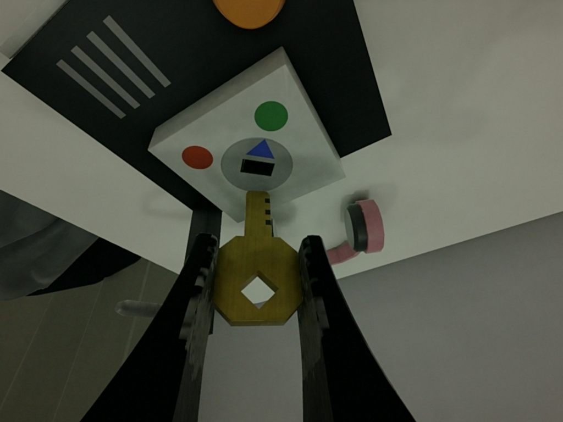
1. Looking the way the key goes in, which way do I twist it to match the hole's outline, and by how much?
Clockwise, 6°
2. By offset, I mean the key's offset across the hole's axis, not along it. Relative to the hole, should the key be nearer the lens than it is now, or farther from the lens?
Nearer
